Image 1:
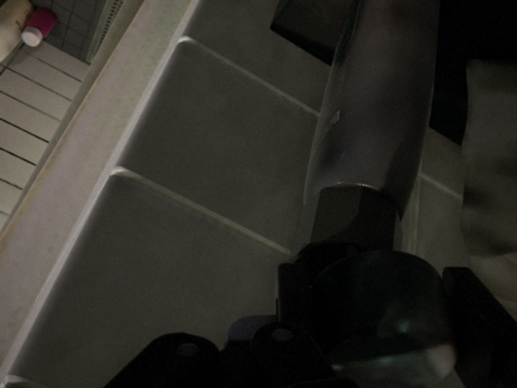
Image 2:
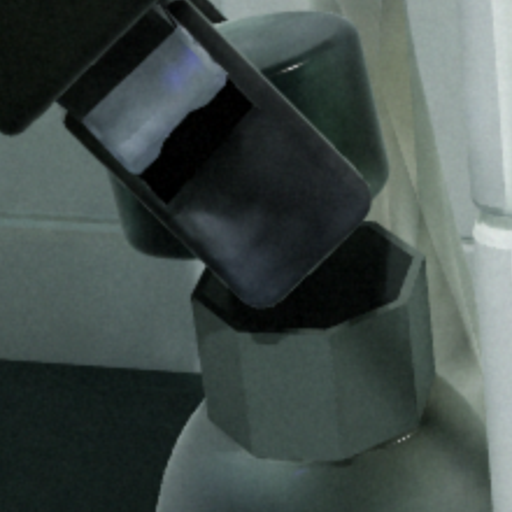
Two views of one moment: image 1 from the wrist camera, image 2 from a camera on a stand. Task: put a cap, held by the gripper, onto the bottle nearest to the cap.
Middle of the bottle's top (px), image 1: (343, 273)
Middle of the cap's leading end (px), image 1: (373, 288)
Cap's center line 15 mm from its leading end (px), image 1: (381, 337)
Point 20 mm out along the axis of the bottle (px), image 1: (333, 337)
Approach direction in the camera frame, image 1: [0.22, -0.76, 0.61]
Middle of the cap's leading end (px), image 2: (258, 214)
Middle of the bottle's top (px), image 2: (307, 274)
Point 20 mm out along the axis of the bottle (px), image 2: (292, 140)
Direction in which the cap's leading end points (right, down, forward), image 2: [0.22, 0.92, 0.31]
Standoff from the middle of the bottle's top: 5.5 mm
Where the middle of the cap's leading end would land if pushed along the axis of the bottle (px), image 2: (262, 250)
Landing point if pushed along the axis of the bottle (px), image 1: (375, 271)

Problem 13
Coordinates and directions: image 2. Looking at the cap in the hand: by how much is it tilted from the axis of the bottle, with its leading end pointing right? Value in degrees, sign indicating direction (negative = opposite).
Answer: 7

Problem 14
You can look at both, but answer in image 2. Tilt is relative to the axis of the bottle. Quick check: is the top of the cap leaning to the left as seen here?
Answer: Yes.

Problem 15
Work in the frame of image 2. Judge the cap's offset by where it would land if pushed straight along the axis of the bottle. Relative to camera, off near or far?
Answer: Far

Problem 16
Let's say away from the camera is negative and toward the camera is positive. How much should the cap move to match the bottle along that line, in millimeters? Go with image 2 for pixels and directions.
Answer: +7.7 mm

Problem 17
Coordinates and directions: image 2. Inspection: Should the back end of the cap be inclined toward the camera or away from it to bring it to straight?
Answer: The back end should be inclined 12° toward the camera.

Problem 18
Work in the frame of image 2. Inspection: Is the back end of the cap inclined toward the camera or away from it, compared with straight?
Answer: The back end is inclined 12° away from the camera.

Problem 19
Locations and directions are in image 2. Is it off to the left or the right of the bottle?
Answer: left
